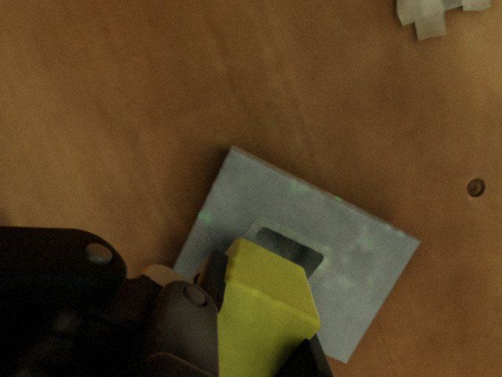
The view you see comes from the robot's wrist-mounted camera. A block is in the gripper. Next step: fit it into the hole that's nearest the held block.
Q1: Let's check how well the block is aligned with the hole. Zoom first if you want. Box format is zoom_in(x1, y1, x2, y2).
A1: zoom_in(100, 127, 350, 377)
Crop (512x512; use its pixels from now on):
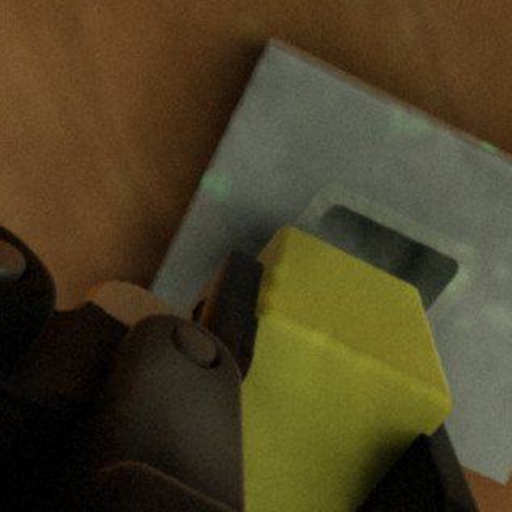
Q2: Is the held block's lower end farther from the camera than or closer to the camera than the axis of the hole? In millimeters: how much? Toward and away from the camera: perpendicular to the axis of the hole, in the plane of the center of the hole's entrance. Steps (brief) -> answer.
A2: Leading end at [306, 312], hole at [353, 290]
Gap along the axis ≈ 9.4 mm
Pushed straight in, it lands at [306, 290]
Its miss has a component of 5.6 px closer to the camera
Scale that way ≈ 4.68 px/mm
Offset = 5.6 / 4.68 = 1.2 mm
Answer: Closer, 1.2 mm
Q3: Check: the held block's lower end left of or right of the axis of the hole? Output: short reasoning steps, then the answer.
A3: Leading end at [306, 312], hole at [353, 290]
Gap along the axis ≈ 9.4 mm
Pushed straight in, it lands at [306, 290]
Its miss has a component of 47.1 px left
Scale that way ≈ 4.97 px/mm
Offset = 47.1 / 4.97 = 9.5 mm
Answer: Left
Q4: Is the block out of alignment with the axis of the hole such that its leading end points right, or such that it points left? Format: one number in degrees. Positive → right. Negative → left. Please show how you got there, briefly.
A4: Leading end at [306, 312]
30 mm back along its center line: [298, 414]
If it were straight, that would be at [310, 415]
The difference has a component of 12.1 px left
At about 7.26 px/mm, that's 12.1 / 7.26 = 1.7 mm
Its rear end leans asin(1.7 / 30) = 3° that way, so its leading end points right
Answer: +3
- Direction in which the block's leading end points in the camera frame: [0.04, -0.17, 0.99]
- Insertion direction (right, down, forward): [-0.02, -0.17, 0.99]
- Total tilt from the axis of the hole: 3°
